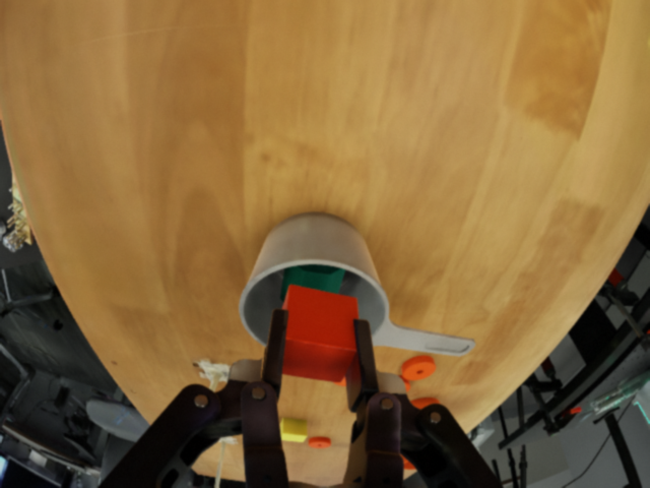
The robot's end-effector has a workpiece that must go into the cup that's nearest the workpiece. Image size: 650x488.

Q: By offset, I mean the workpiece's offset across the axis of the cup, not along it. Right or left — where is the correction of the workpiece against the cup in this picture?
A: Left
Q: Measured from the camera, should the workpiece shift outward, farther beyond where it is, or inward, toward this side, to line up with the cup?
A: Outward
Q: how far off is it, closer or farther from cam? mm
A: closer, 20 mm
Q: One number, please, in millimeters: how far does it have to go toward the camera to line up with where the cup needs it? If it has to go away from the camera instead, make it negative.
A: -20 mm
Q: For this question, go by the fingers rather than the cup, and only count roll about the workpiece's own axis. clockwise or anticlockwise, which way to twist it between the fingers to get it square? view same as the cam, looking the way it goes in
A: anticlockwise
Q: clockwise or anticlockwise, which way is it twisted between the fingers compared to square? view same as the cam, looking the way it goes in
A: clockwise
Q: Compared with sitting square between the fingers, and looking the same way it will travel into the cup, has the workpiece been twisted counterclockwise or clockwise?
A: clockwise
